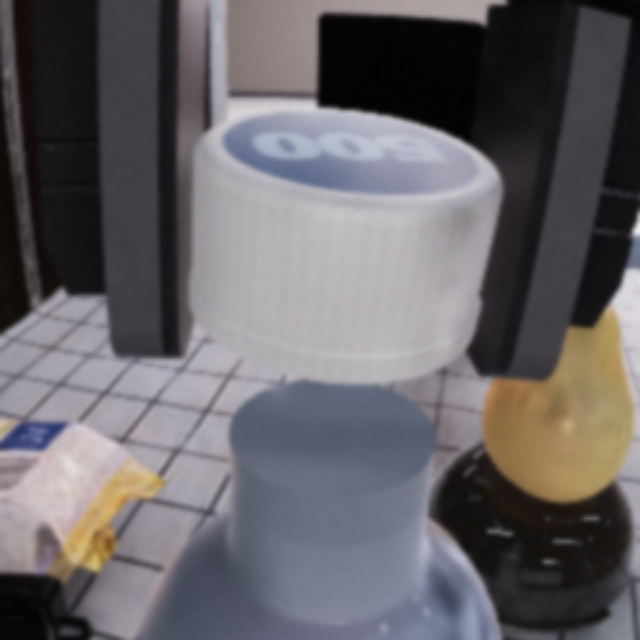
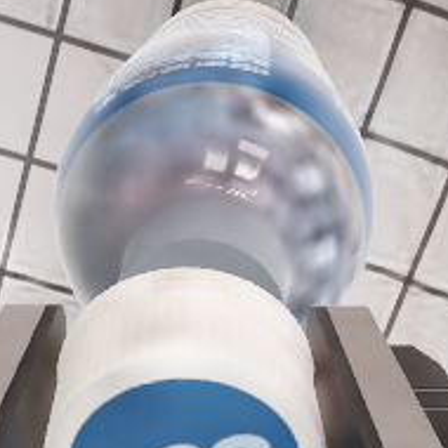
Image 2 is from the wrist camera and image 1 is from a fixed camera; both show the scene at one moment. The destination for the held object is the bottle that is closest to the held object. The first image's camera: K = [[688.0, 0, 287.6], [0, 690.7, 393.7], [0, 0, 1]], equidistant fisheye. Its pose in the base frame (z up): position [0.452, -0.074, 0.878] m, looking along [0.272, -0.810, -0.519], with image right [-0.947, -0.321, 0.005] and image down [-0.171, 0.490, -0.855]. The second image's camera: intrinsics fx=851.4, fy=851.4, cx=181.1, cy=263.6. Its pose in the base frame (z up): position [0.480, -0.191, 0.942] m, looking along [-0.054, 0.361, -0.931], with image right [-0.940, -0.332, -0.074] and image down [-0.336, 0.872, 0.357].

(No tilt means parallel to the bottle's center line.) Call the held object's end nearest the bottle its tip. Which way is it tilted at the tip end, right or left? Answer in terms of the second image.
left

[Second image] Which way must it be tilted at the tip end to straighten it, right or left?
right

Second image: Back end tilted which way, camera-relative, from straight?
Away from the camera.

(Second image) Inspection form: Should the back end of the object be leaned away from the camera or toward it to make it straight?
The back end should be leaned 7° toward the camera.

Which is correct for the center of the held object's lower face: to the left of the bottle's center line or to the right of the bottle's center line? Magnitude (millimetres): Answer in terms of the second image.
0.6 mm left

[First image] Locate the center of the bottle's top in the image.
(332, 429)

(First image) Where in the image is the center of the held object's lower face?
(333, 297)

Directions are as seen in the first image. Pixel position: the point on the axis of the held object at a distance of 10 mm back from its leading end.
(343, 212)

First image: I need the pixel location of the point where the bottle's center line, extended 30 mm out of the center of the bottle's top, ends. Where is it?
(342, 180)

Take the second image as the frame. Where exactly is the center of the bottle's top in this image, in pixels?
(197, 322)

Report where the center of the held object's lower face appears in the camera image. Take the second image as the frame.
(185, 377)

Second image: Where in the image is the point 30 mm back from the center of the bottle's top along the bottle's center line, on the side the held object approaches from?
(182, 437)

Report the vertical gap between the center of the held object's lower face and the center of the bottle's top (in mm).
17.1

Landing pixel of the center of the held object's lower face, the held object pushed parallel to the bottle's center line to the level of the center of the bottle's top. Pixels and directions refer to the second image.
(194, 320)

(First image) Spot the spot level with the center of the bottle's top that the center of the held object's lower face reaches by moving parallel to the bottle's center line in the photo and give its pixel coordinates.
(327, 428)

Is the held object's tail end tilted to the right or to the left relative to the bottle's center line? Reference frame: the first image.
Right

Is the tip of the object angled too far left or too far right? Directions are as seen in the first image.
Too far left

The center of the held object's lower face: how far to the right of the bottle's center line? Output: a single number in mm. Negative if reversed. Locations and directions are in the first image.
-0.6
